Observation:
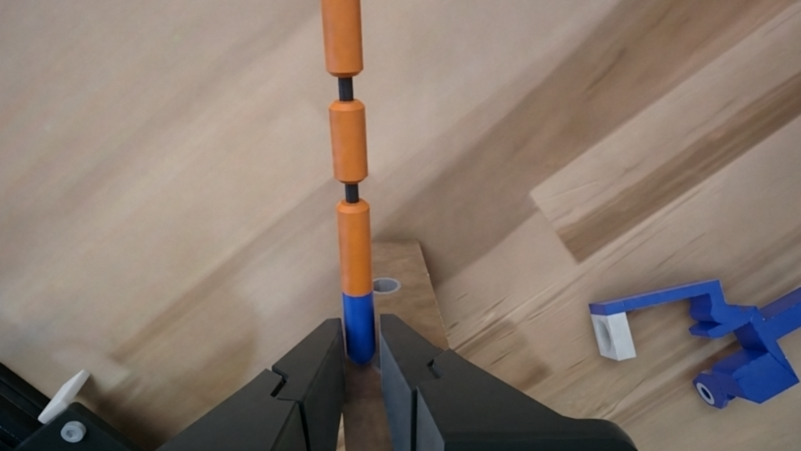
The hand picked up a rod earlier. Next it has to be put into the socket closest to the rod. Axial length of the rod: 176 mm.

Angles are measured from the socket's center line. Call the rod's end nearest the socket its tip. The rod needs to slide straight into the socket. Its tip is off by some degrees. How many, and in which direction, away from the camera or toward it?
4 degrees, away from the camera.
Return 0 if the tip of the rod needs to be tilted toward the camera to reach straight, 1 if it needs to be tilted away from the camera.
0
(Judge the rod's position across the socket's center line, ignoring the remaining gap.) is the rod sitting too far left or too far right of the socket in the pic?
too far left
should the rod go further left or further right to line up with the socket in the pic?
further right
